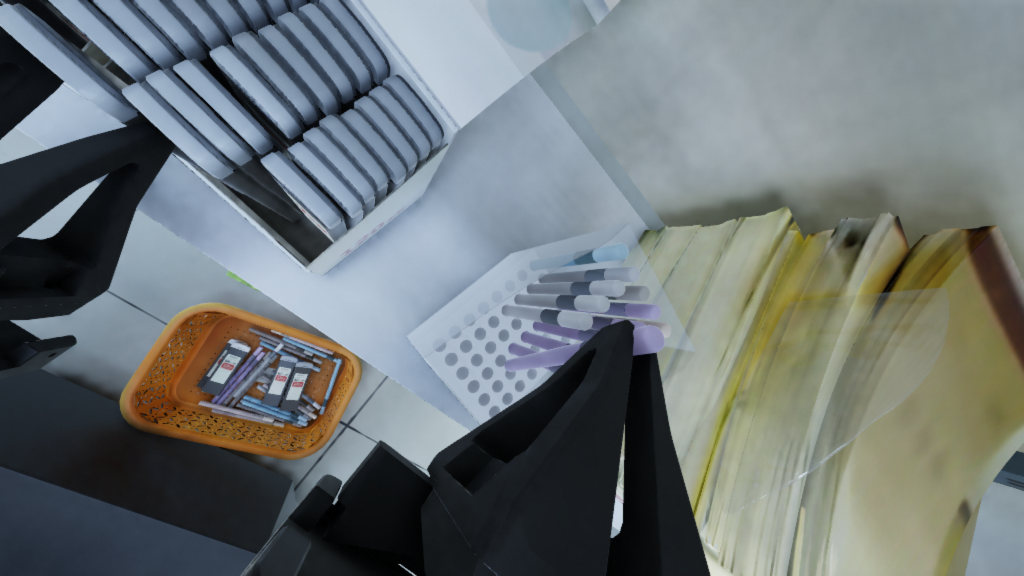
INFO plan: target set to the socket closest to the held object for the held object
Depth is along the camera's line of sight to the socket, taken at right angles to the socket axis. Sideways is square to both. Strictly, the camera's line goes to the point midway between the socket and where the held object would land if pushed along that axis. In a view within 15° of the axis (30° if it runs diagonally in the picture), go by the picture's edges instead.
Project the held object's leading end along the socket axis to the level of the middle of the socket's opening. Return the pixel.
[501, 361]
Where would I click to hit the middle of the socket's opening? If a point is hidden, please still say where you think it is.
[501, 360]
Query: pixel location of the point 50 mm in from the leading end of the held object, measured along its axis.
[539, 360]
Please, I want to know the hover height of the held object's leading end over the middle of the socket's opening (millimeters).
14.8 mm
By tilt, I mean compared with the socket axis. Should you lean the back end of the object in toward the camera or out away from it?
away
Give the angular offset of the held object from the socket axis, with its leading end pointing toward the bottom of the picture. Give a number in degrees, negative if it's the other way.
12
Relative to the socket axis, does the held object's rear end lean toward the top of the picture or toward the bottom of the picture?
up
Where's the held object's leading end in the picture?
[509, 365]
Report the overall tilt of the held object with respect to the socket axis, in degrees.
17 deg
